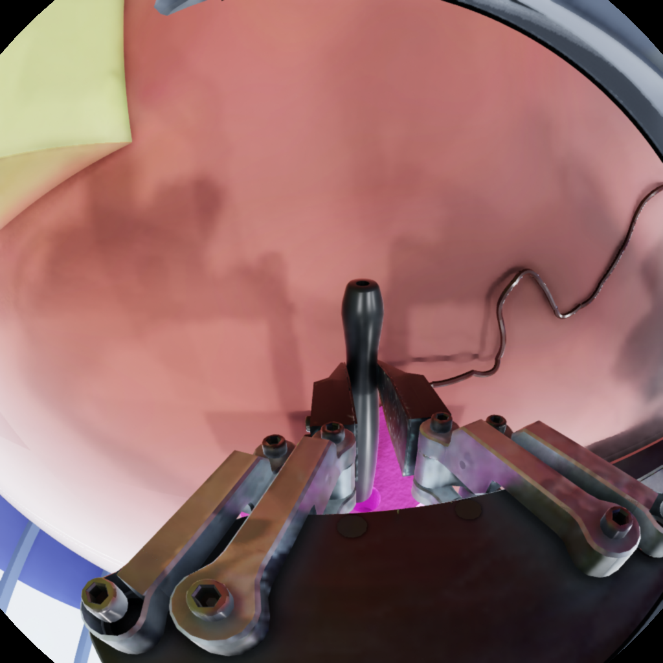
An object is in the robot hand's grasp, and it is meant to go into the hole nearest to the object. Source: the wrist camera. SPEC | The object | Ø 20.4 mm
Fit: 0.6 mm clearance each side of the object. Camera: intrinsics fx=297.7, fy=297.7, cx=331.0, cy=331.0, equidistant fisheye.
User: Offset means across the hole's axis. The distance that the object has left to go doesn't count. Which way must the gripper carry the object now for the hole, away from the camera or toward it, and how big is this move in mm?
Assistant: Toward the camera, 4 mm.
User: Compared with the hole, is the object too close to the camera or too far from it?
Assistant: Too far
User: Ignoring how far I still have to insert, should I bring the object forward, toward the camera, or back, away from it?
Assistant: I should bring it forward.
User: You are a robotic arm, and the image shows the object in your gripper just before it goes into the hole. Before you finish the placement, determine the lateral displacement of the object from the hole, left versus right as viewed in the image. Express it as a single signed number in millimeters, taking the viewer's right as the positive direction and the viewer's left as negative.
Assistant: -5 mm
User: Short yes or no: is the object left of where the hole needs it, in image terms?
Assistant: Yes
